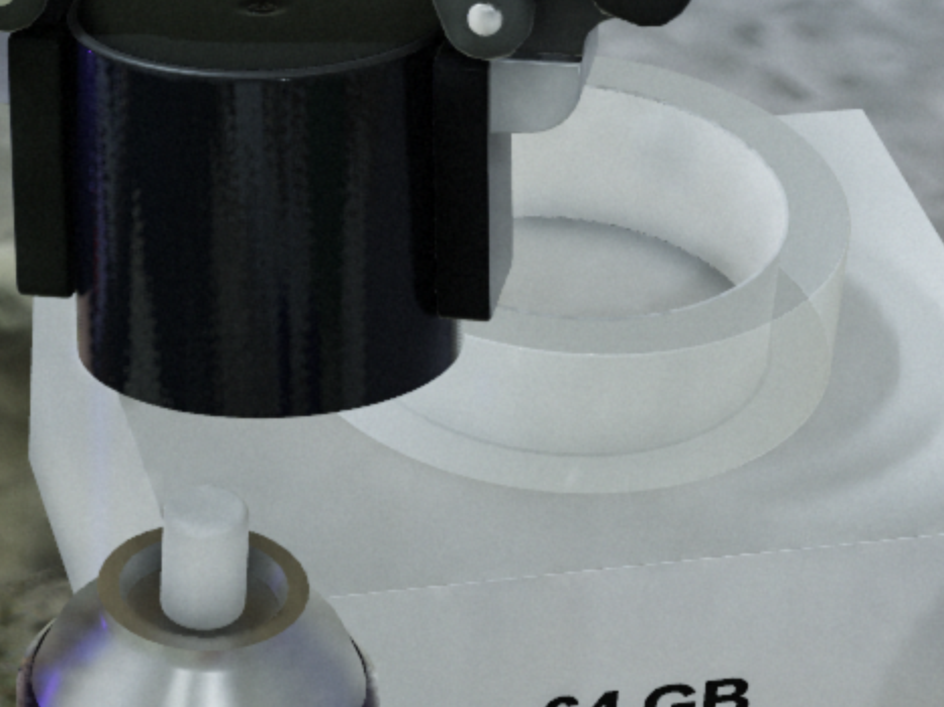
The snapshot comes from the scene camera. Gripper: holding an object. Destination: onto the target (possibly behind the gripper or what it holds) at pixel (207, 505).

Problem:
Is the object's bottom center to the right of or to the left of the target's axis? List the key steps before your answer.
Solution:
Bottom at (270, 342), target at (207, 505)
Gap along the axis ≈ 33.1 mm
Pushed straight on, it lands at (258, 539)
Its miss has a component of 52.4 px to the right
Scale that way ≈ 7.2 px/mm
Offset = 52.4 / 7.2 = 7.3 mm
Answer: Right
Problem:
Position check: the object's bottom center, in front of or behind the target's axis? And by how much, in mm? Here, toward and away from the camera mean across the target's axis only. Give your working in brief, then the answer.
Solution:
Bottom at (270, 342), target at (207, 505)
Gap along the axis ≈ 33.1 mm
Pushed straight on, it lands at (258, 539)
Its miss has a component of 30.3 px toward the viewer
Scale that way ≈ 4.28 px/mm
Offset = 30.3 / 4.28 = 7.1 mm
Answer: 7.1 mm in front
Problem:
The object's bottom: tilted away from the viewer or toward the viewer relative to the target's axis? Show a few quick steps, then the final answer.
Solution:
If it were straight, the object would be seen about 56° from end-on
It's seen about 67° from end-on
Its top leans 67 - 56 = 11° away from the viewer, so its bottom points toward the viewer
Answer: Toward
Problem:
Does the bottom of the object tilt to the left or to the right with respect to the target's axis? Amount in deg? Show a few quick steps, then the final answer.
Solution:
Bottom at (270, 342)
30 mm back along its center line: (265, 132)
If it were straight, that would be at (282, 154)
The difference has a component of 18.7 px to the left
At about 7.6 px/mm, that's 18.7 / 7.6 = 2.5 mm
Its top leans asin(2.5 / 30) = 5° that way, so its bottom points to the right
Answer: 5° right
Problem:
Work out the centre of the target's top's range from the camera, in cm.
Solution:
70.9 cm
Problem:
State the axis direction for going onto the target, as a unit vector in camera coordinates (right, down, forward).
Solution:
[-0.08, 0.81, 0.58]
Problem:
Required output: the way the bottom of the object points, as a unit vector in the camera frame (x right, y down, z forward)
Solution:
[0.01, 0.91, 0.41]
